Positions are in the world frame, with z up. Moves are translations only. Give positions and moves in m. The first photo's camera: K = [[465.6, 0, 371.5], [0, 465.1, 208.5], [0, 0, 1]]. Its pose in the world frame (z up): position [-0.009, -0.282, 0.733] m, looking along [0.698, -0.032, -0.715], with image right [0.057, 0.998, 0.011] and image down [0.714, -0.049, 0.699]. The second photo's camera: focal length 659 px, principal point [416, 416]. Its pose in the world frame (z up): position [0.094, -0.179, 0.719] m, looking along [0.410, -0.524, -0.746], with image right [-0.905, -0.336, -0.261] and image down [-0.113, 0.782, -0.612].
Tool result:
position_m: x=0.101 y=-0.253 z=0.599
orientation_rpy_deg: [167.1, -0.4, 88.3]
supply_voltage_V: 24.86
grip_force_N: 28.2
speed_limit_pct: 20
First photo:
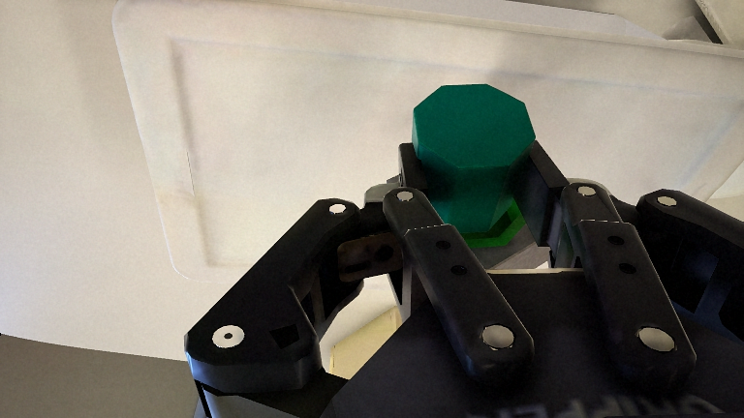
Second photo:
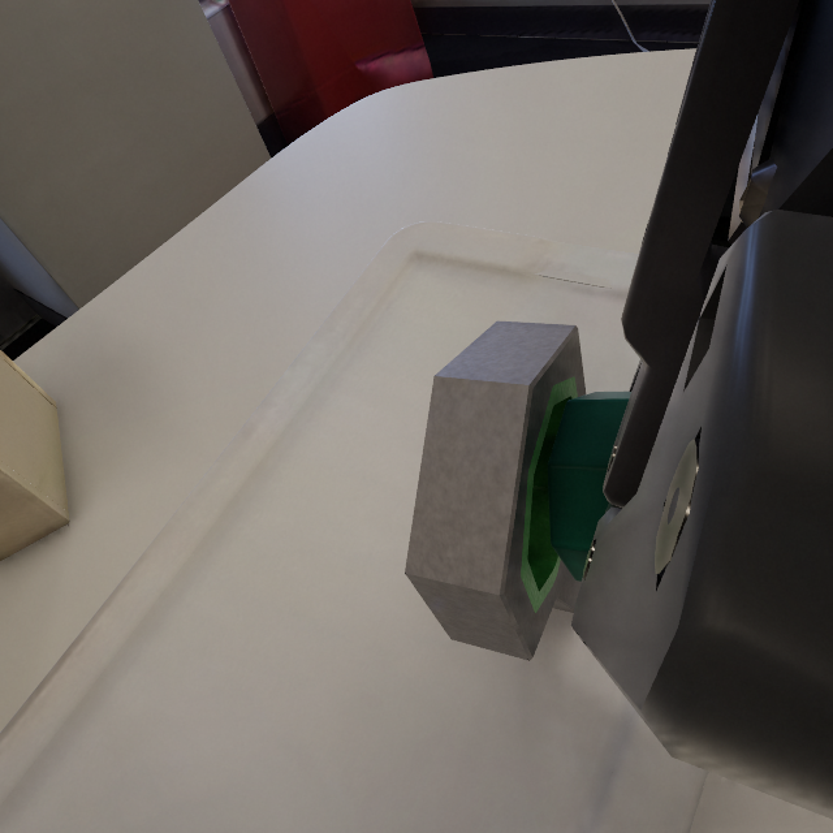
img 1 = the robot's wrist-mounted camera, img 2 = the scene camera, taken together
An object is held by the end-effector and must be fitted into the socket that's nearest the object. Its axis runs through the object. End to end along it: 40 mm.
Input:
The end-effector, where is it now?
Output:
x=0.101 y=-0.253 z=0.599

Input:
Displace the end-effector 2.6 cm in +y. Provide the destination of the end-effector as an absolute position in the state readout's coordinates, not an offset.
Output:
x=0.101 y=-0.227 z=0.599

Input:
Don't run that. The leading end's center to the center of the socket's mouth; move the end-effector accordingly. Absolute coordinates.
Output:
x=0.106 y=-0.250 z=0.600
